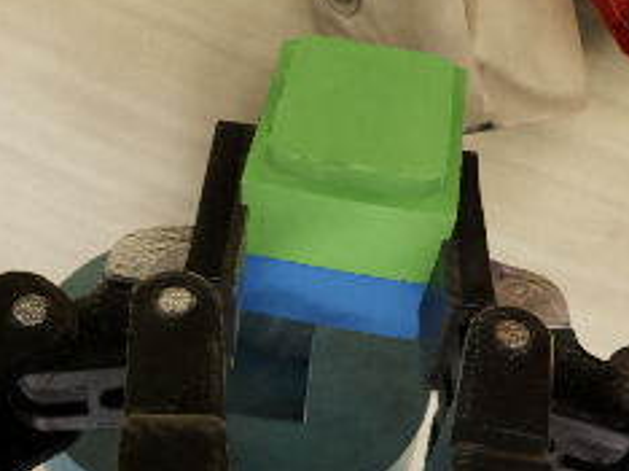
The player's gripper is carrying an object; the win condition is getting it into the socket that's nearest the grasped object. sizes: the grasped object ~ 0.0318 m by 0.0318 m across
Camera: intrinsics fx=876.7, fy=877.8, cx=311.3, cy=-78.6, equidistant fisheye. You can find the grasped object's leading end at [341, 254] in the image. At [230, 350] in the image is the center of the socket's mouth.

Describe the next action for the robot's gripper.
Tilt the object's tail end 16° to the far side, pivoting on its leading end. Turn it 5° counterclockwise, as seen from its tail end. Shift the object 19.3 mm left and 6.7 mm to the near side. Then slide it straight in.
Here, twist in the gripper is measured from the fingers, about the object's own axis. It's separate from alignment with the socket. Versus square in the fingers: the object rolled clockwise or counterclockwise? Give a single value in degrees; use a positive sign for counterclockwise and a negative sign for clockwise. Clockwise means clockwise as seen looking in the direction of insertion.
-5
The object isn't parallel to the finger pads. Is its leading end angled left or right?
Right
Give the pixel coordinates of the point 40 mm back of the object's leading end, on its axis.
[364, 114]
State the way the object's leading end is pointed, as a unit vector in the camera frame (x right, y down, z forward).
[-0.06, 0.82, 0.58]
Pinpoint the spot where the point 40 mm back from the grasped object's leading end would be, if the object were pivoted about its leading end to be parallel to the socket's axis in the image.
[368, 72]
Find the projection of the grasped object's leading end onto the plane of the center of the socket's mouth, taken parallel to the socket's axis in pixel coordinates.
[328, 337]
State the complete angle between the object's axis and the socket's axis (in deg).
16°
